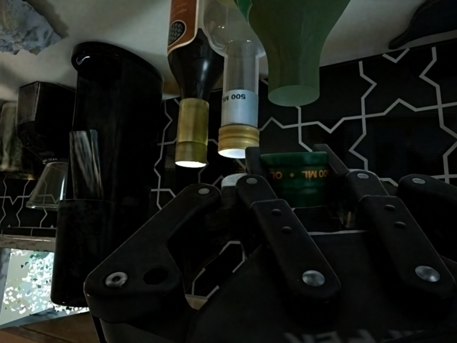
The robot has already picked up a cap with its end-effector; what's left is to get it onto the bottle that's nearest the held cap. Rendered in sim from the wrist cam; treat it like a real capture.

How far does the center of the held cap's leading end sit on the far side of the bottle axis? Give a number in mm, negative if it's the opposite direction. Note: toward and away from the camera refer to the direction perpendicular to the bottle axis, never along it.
-8

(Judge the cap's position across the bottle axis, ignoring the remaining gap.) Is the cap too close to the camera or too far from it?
Too close

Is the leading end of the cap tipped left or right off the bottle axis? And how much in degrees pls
left, 2.0 degrees

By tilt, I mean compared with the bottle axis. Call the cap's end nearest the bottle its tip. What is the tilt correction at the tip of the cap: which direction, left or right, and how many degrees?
Right, 2.0°

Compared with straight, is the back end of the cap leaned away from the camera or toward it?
Away from the camera

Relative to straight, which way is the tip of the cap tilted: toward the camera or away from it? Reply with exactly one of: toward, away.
toward
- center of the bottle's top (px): (293, 96)
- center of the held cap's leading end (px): (293, 153)
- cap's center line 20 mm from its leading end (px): (294, 197)
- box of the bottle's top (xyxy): [267, 85, 319, 106]
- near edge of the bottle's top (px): (293, 85)
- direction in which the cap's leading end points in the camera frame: [-0.04, -1.00, -0.02]
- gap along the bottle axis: 31 mm
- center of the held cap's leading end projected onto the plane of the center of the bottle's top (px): (293, 89)
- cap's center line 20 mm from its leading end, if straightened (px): (292, 196)
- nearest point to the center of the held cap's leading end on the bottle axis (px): (293, 157)
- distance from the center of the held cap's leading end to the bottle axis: 8 mm
